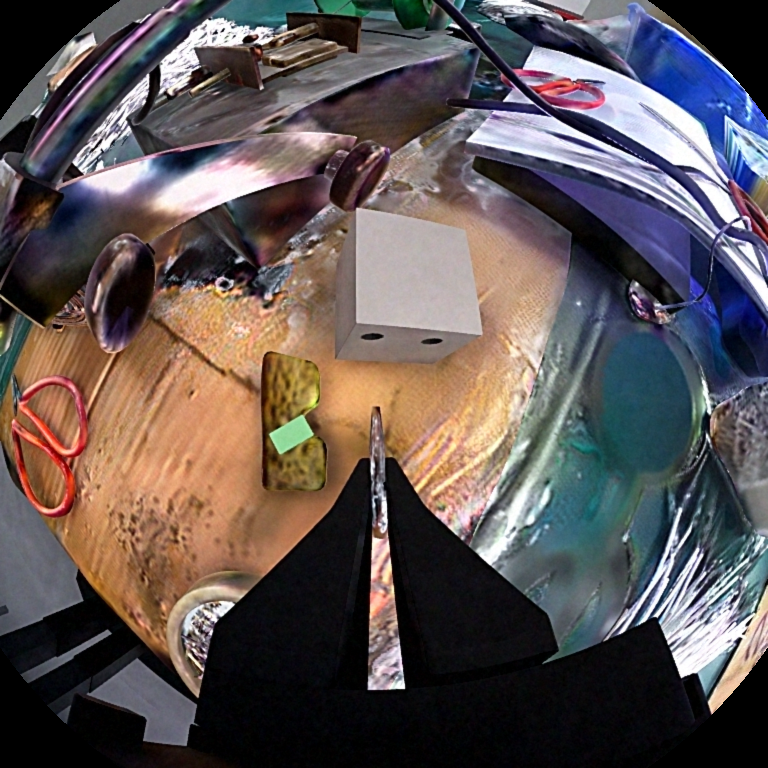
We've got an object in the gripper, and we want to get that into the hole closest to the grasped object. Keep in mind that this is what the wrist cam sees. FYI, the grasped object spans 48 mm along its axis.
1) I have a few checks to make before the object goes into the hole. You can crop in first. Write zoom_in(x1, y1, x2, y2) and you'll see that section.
zoom_in(270, 300, 470, 500)
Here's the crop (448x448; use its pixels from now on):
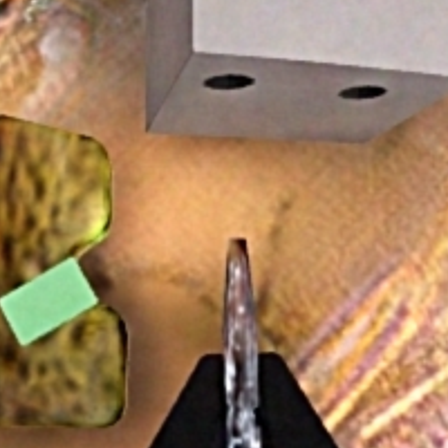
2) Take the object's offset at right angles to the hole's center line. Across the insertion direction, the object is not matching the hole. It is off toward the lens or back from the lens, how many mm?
Back from the lens, 2.8 mm.
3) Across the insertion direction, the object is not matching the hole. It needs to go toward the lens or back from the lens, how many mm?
Toward the lens, 2.8 mm.
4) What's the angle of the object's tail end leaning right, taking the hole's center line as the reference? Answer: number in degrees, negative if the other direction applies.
0
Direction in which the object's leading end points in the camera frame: [-0.03, -1.00, -0.04]
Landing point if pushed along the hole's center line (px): [232, 88]
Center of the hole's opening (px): [228, 82]
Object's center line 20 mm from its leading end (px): [240, 367]
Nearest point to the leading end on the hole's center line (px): [233, 235]
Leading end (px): [237, 237]
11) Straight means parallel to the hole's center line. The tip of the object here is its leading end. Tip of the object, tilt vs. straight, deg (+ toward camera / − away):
14°
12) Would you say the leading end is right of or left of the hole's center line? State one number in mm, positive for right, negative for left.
+0.5
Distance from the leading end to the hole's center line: 2.9 mm
